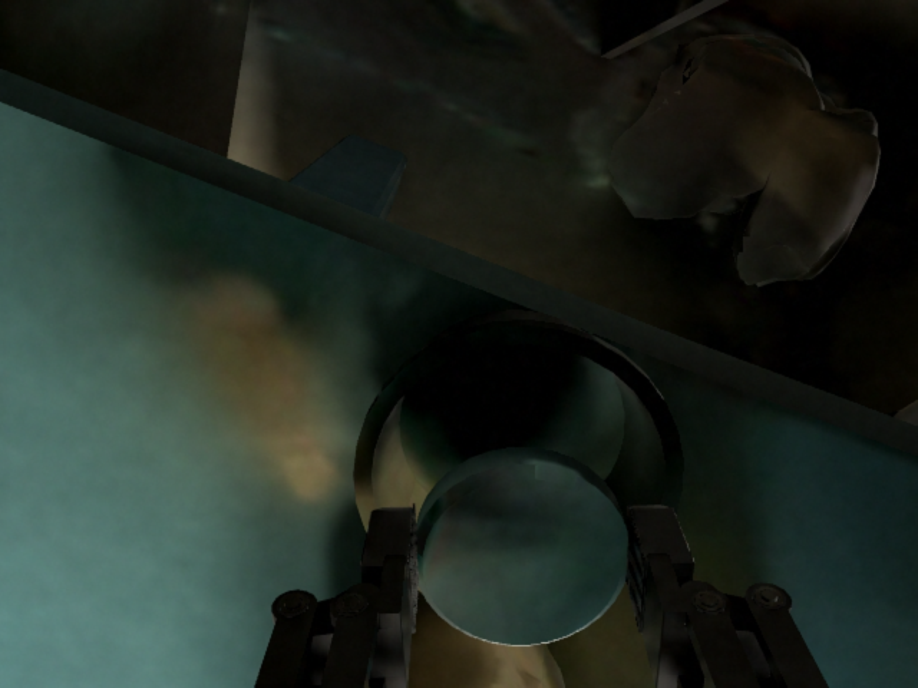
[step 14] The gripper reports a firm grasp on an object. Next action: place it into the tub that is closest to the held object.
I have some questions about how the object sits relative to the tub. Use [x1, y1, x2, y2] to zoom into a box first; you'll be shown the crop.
[210, 118, 780, 688]
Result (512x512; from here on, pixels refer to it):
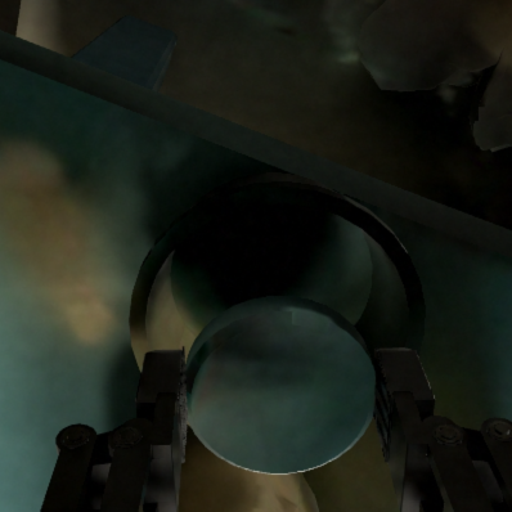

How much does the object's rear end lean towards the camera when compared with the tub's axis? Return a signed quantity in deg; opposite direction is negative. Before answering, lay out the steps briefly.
If it were straight, the object would be seen about 33° from end-on
It's seen about 35° from end-on
Its rear end leans 35 - 33 = 2° away from the camera, so its leading end points towards the camera
Answer: -2

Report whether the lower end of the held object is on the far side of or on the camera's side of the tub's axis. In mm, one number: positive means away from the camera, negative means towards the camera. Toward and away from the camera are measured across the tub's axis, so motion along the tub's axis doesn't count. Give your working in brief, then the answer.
Leading end at (277, 373), tub at (277, 327)
Gap along the axis ≈ 8.2 mm
Pushed straight in, it lands at (275, 355)
Its miss has a component of 27.7 px away from the camera
Scale that way ≈ 3.59 px/mm
Offset = 27.7 / 3.59 = 7.7 mm
Answer: 7.7

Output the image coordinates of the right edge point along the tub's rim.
(409, 313)

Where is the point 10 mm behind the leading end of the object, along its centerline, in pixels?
(280, 399)

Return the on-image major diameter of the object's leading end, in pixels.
181 px

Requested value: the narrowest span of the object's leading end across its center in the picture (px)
152 px

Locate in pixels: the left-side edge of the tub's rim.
(147, 340)
